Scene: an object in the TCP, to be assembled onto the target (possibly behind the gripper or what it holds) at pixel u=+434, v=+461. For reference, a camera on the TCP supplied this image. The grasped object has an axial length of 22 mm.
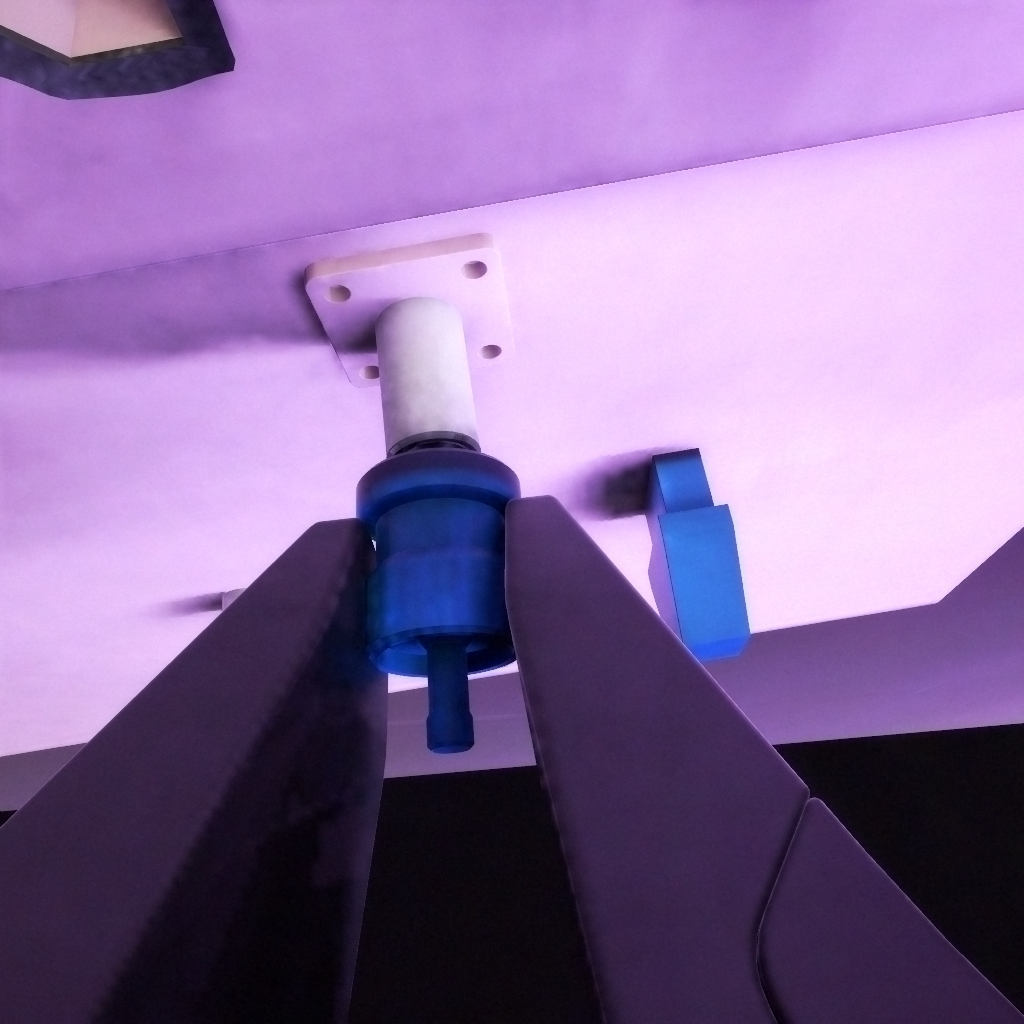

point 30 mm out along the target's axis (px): (475, 817)
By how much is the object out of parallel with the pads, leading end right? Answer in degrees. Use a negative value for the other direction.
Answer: 0.0
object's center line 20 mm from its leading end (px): (449, 724)
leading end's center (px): (438, 486)
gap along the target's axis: 3.5 mm
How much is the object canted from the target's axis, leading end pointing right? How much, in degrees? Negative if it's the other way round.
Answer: +3.5
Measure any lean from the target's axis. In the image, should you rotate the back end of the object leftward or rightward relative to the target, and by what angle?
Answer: Rightward, 3.5°
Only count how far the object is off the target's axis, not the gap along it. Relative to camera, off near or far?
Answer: Near
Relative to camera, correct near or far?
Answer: Far
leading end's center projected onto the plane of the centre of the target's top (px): (434, 450)
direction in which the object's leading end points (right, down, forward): [-0.08, -0.90, 0.44]
